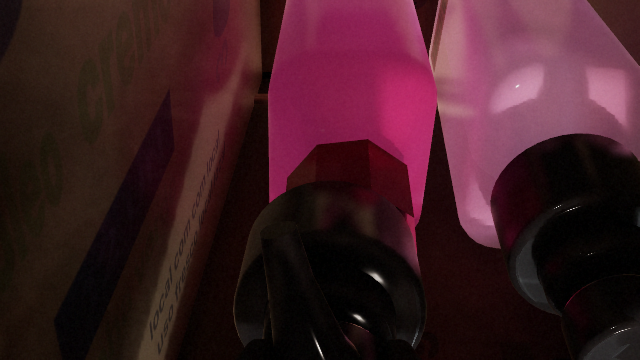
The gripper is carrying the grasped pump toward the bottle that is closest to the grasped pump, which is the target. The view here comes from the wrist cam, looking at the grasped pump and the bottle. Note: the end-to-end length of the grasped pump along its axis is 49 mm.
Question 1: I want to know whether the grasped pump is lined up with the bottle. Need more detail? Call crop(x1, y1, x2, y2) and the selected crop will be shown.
crop(230, 90, 500, 360)
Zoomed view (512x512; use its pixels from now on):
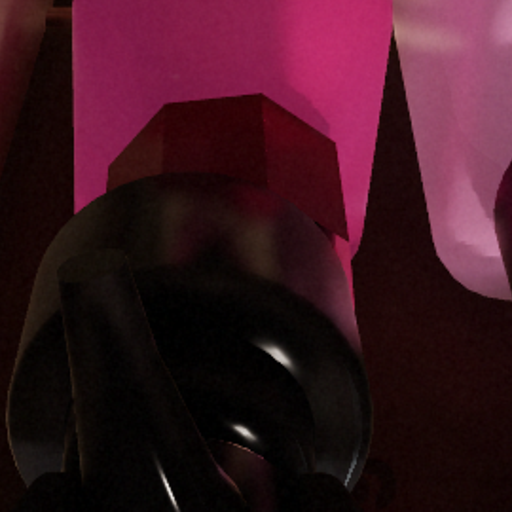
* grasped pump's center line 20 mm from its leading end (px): [189, 422]
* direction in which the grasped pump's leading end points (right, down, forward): [0.02, -0.40, 0.92]
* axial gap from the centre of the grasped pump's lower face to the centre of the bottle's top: 0.0039 m

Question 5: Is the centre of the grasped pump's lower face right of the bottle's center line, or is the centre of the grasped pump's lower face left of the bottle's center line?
left

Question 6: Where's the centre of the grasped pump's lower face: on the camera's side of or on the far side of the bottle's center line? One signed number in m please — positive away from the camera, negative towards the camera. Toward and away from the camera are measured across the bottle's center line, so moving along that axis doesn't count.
0.0001
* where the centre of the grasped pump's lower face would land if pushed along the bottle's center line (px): [191, 295]
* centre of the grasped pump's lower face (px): [190, 318]

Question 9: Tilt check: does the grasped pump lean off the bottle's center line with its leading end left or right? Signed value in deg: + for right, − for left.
0

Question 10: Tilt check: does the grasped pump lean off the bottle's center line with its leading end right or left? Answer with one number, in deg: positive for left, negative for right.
0

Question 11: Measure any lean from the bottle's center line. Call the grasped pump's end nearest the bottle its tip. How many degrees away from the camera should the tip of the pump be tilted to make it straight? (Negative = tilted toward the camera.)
-12°

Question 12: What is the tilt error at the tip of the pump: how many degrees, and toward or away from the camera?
12° away from the camera
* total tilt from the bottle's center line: 12 deg
